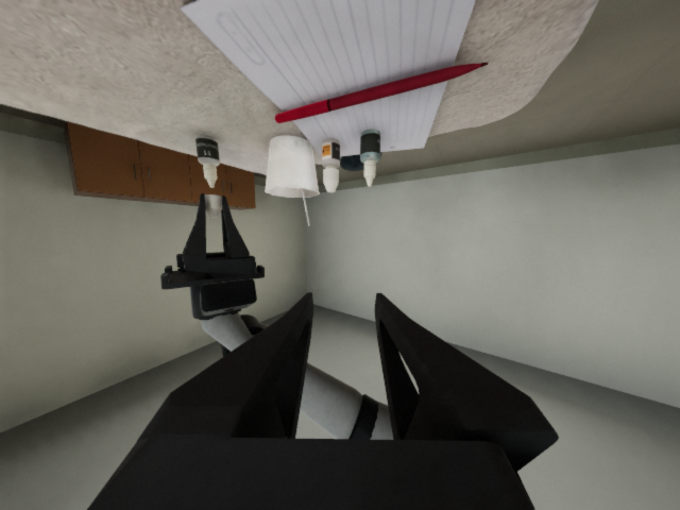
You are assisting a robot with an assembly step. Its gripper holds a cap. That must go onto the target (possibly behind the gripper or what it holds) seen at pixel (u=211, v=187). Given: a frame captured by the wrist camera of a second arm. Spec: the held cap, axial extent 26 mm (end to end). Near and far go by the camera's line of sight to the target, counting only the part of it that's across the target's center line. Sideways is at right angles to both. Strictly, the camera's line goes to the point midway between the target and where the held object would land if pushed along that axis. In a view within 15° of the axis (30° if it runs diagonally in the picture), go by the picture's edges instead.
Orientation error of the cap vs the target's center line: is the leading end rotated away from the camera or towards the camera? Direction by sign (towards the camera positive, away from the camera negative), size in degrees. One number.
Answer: 1
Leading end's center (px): (212, 195)
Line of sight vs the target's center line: 80°
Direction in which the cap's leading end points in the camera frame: [-0.01, -0.99, -0.15]
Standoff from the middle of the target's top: 9.8 mm
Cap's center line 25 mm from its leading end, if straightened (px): (214, 216)
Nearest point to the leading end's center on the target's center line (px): (212, 196)
